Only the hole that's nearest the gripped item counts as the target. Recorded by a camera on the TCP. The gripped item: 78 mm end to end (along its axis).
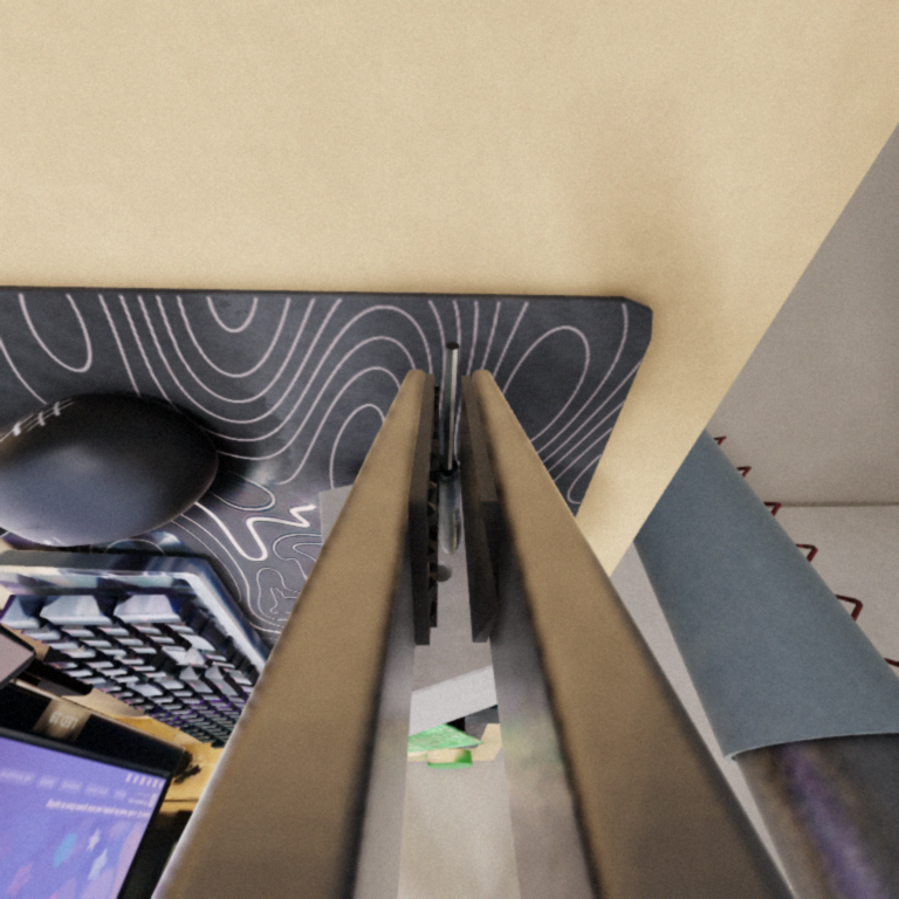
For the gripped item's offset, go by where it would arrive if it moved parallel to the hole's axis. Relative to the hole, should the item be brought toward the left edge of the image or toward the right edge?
It should be brought toward the left edge.
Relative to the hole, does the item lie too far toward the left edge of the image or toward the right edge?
It lies too far toward the right edge.
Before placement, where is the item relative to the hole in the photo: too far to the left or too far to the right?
It's too far to the right.
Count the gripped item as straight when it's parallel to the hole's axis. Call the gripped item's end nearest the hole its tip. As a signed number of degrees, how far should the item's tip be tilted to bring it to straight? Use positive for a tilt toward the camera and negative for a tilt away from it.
+8.7°
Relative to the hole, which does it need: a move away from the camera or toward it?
toward
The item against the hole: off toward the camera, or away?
away
